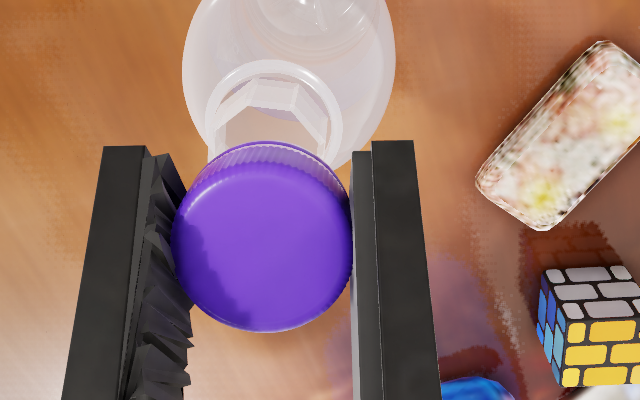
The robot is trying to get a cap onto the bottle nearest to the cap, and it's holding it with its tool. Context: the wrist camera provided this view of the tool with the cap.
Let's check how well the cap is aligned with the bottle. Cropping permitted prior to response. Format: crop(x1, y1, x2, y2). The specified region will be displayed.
crop(110, 50, 440, 380)
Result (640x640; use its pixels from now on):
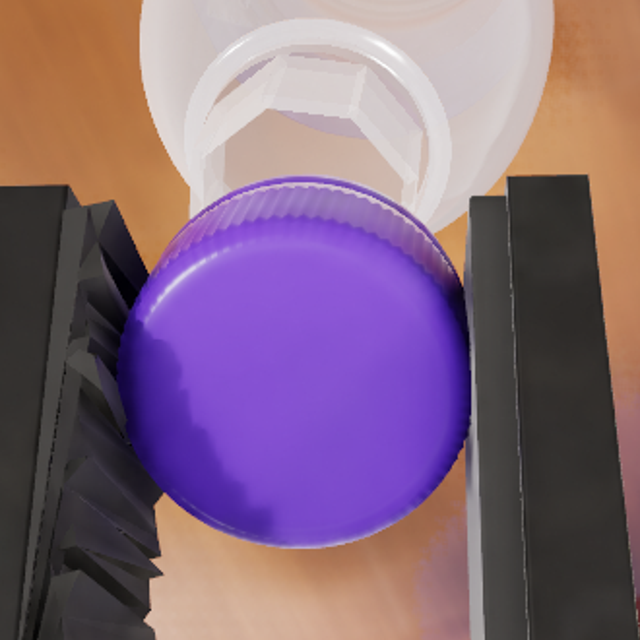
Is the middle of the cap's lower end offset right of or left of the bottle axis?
right
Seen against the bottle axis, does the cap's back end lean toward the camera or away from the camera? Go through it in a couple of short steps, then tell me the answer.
If it were straight, the cap would be seen about 31° from end-on
It's seen about 21° from end-on
Its back end leans 31 - 21 = 10° toward the camera, so its leading end points away from the camera
So: toward
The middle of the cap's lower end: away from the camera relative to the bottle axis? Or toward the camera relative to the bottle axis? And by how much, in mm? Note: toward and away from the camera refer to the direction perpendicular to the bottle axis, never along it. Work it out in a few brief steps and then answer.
Leading end at (309, 326), bottle at (302, 206)
Gap along the axis ≈ 15.1 mm
Pushed straight on, it lands at (324, 254)
Its miss has a component of 41.7 px away from the camera
Scale that way ≈ 8.61 px/mm
Offset = 41.7 / 8.61 = 4.8 mm
So: away, 4.8 mm
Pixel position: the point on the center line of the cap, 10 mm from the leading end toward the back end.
(301, 367)
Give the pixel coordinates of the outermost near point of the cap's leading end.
(346, 176)
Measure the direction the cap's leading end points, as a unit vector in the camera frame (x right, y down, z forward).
[-0.01, -0.33, 0.95]
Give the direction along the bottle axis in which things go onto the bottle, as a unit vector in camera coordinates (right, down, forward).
[0.04, -0.48, 0.88]
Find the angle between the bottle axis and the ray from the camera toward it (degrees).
25 degrees
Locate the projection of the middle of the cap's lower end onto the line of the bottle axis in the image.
(283, 273)
